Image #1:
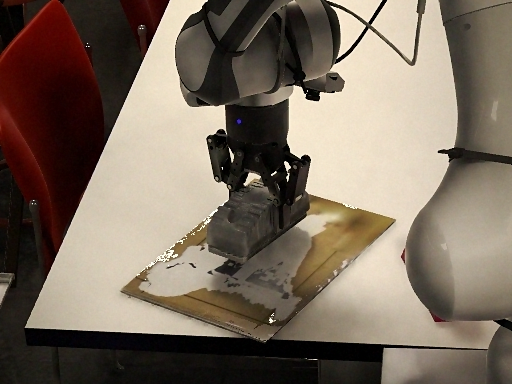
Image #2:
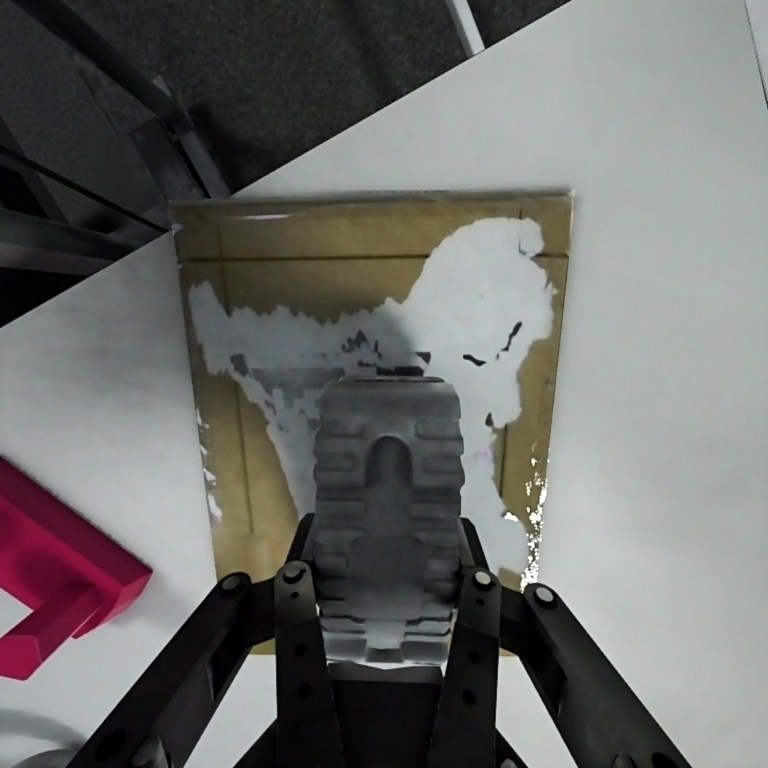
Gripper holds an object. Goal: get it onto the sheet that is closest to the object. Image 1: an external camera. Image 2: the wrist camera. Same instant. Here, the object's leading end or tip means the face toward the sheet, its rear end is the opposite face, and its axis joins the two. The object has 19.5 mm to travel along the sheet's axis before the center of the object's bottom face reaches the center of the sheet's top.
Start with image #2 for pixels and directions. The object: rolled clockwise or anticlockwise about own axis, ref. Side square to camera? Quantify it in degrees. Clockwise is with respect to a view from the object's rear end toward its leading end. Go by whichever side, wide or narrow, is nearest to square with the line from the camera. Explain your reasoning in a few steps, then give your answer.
Across its leading end, its midline runs from [339, 497] to [439, 500]
Square to the camera, that would run from [339, 498] to [439, 499]
So it's rolled about 1° clockwise
Answer: 1 degree clockwise
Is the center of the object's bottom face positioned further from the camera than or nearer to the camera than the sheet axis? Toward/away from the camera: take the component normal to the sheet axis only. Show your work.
Image #2: leading end at [389, 498], sheet at [371, 461]
Image #1: leading end at [258, 233], sheet at [260, 253]
Let g be the gap along the axis, d the offset away from image #2's camera, and s the offset to the right in image #2
s ≈ 11.7 mm
In image #2 it looks 18.2 mm out along the axis: 0.44 g + 0.9 d - 0.06 s = 18.2
In image #1 it looks 25.3 mm out along the axis: 0.83 g + 0.43 d + 0.36 s = 25.3
Solving: g = 19.5 mm, d = 11.5 mm
Answer: further
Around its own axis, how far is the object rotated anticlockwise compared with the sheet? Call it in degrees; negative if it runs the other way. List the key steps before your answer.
Across its leading end, its midline runs from [339, 497] to [439, 500]
Matched to the sheet, that would run from [339, 498] to [439, 498]
So it's rolled about 1° clockwise
Answer: -1
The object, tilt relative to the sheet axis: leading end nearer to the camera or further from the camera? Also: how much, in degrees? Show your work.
Leading end at [389, 498]
50 mm back along its center line: [389, 577]
If it were straight, that would be at [388, 570]
The difference has a component of 6.9 px further from the camera
At about 2.18 px/mm, that's 6.9 / 2.18 = 3.2 mm
Its rear end leans asin(3.2 / 50) = 4° that way, so its leading end points nearer to the camera
Answer: 4 degrees nearer
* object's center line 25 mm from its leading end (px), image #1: [257, 215]
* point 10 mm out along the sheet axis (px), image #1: [260, 246]
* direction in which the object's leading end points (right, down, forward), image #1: [0.02, 0.88, 0.48]
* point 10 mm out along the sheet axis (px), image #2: [370, 469]
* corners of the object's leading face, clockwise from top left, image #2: [336, 373], [448, 376], [432, 599], [341, 597]
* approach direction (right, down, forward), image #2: [0.02, -0.20, 0.98]
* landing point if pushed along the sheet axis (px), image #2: [389, 480]
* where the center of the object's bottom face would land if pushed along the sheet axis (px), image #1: [259, 246]
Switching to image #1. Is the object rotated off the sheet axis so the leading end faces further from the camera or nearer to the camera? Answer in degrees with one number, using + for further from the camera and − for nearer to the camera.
-3
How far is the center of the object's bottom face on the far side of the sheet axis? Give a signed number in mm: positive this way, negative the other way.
16.4
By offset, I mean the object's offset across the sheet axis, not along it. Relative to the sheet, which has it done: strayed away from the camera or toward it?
away
